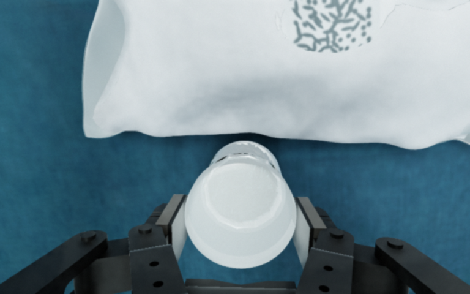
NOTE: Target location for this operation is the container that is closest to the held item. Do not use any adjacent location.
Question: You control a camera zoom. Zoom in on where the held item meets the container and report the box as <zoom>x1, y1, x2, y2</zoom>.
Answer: <zoom>130, 104, 320, 294</zoom>
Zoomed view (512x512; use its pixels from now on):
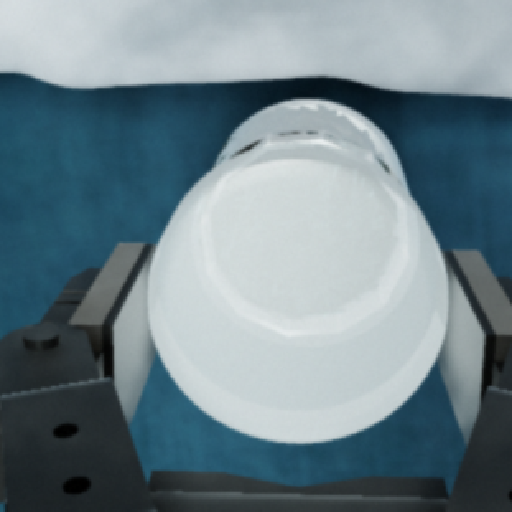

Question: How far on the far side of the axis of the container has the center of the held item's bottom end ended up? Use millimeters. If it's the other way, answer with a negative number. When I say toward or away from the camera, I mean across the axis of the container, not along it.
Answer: -3.1

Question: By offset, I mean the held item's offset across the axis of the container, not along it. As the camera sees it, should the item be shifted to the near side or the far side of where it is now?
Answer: the far side

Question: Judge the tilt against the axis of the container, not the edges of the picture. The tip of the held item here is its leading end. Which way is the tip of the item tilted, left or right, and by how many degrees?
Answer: Left, 2 degrees

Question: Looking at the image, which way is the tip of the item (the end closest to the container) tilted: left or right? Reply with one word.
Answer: left

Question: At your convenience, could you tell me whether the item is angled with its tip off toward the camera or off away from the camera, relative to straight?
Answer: Away

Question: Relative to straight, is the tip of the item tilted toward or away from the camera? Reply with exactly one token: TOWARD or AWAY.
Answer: AWAY
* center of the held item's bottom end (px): (297, 280)
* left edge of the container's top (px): (200, 231)
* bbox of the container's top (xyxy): [203, 141, 407, 334]
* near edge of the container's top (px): (312, 139)
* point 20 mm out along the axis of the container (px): (301, 278)
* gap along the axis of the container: 27.9 mm
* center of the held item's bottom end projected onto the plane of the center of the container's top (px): (302, 227)
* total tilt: 4°
